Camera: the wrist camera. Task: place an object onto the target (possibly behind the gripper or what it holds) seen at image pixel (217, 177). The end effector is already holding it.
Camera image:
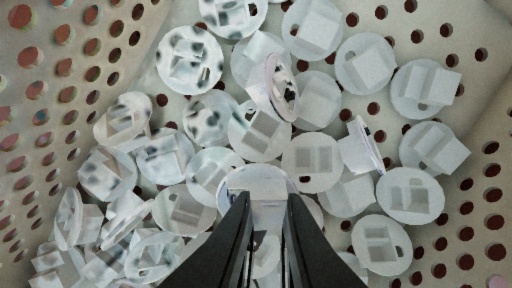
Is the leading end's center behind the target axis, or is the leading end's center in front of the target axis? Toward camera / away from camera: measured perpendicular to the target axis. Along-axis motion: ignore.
In front
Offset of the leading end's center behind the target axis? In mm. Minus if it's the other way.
-4
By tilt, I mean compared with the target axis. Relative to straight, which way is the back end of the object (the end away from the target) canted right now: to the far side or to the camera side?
Far side
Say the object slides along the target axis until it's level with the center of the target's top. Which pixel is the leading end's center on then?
(255, 176)
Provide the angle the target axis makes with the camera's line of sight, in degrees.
17°
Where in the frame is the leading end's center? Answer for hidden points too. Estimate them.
(257, 196)
